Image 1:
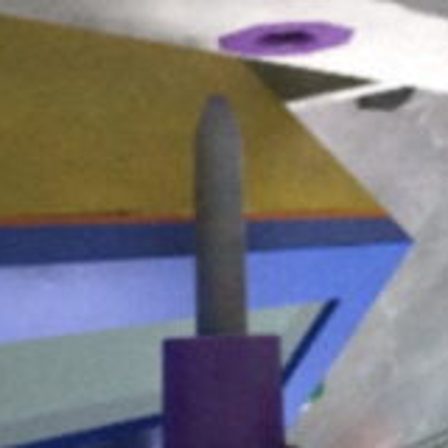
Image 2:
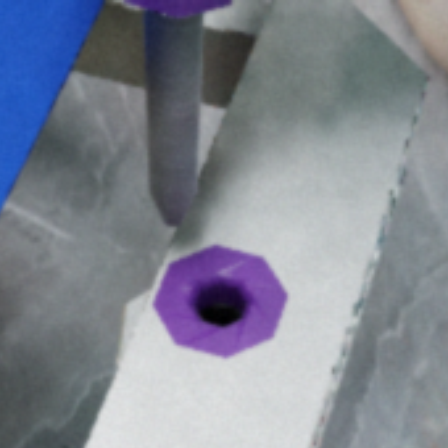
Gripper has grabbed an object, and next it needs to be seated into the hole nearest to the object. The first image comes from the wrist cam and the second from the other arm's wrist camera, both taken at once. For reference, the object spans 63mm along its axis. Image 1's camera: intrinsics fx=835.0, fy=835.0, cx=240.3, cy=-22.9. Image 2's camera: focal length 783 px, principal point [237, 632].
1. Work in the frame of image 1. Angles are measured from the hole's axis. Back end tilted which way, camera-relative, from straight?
Toward the camera.

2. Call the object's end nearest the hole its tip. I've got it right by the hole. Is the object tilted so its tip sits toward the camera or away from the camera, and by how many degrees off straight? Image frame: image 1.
Tip away from the camera, 6°

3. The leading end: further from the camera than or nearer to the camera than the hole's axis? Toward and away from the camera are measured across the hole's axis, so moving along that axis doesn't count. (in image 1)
Further

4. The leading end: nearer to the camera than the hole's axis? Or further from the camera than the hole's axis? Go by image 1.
Further

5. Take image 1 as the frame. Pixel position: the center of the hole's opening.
[285, 40]

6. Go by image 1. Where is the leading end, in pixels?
[216, 95]

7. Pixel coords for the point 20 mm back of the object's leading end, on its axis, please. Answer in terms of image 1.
[220, 260]

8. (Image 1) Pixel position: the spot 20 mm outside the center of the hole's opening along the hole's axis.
[298, 202]

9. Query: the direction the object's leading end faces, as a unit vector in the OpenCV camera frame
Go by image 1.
[-0.03, -0.91, 0.41]

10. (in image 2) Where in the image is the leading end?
[172, 221]

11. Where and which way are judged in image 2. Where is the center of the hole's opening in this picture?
[220, 300]

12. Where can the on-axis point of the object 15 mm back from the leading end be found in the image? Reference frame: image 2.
[173, 107]

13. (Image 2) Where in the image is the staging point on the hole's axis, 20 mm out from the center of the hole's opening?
[218, 173]

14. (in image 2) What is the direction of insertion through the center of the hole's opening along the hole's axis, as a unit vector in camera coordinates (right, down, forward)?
[-0.01, 0.29, 0.96]

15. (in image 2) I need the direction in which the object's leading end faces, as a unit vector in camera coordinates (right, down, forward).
[-0.08, 0.35, 0.93]

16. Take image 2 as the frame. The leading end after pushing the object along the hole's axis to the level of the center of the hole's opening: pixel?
[175, 256]

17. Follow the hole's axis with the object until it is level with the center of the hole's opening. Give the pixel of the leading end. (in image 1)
[214, 48]

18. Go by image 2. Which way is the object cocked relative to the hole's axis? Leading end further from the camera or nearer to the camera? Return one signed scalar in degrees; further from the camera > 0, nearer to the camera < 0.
-4

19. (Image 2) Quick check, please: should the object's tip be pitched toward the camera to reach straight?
No

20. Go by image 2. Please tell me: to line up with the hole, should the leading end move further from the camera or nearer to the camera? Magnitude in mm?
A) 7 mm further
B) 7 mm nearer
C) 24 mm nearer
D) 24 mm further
B

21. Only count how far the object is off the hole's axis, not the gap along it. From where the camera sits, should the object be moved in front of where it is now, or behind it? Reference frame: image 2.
in front
